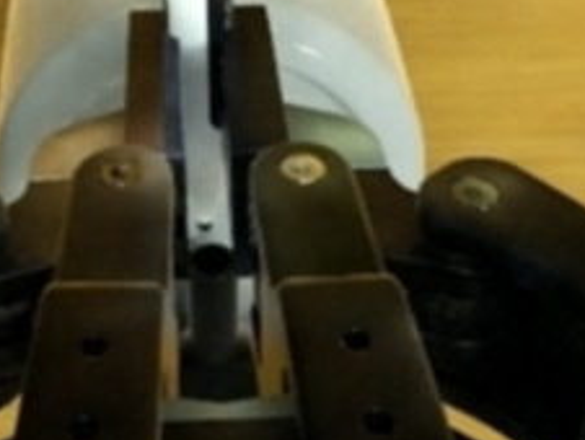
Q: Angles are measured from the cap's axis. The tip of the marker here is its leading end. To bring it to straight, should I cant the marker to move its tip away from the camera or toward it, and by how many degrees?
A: Tip toward the camera, 8.6°
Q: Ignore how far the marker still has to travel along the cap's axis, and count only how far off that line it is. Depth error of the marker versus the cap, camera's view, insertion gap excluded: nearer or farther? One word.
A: nearer
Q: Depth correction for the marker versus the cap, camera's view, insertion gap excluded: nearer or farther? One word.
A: farther
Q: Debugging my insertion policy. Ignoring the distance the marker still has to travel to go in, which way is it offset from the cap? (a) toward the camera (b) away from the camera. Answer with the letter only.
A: a
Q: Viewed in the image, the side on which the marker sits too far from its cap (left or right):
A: Left
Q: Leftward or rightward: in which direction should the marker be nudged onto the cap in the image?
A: Rightward
